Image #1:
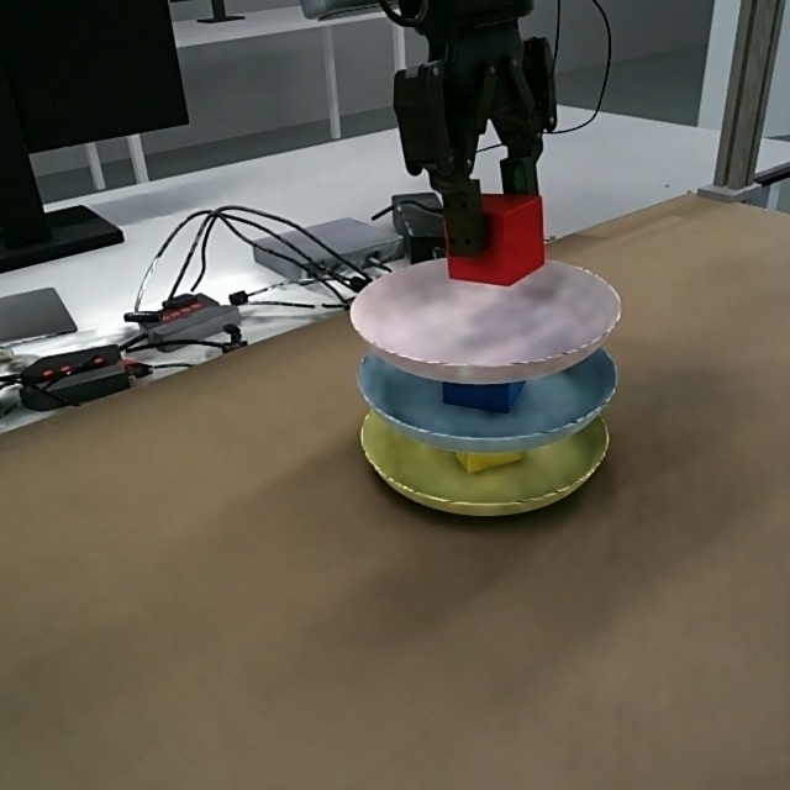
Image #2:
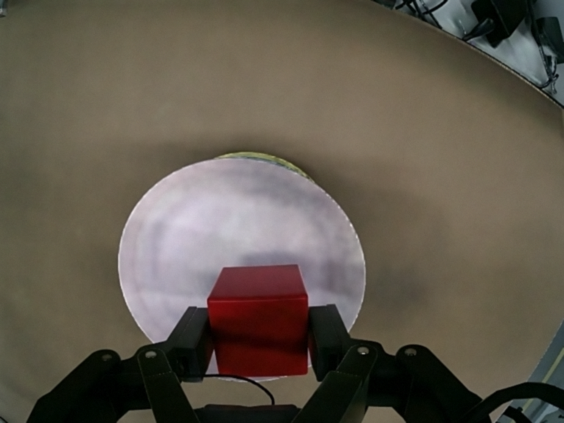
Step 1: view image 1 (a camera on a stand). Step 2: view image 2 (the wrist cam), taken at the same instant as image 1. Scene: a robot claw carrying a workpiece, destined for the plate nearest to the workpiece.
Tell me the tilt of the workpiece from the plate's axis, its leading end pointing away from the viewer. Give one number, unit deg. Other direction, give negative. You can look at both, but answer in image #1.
-4
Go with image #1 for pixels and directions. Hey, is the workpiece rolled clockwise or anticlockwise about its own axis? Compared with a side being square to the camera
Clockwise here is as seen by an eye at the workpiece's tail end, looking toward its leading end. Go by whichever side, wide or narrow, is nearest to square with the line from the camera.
Clockwise
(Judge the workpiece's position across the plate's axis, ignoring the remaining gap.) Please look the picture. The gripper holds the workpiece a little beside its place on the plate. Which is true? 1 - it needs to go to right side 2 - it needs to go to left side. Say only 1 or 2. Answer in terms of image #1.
2
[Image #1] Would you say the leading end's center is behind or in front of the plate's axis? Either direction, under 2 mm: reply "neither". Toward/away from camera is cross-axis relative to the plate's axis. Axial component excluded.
Behind
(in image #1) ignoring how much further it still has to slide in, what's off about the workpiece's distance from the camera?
it's too far
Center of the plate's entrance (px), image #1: (482, 303)
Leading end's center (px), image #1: (497, 273)
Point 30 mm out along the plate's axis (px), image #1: (482, 262)
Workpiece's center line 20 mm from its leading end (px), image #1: (495, 245)
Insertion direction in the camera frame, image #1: [0.05, 0.86, 0.51]
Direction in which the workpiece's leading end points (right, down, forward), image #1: [0.12, 0.89, 0.44]
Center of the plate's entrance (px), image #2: (235, 289)
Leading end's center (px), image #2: (262, 300)
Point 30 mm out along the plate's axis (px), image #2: (230, 312)
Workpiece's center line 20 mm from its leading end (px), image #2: (261, 314)
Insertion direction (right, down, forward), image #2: [-0.03, -0.24, 0.97]
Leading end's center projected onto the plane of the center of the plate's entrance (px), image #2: (262, 289)
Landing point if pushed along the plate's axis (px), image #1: (496, 293)
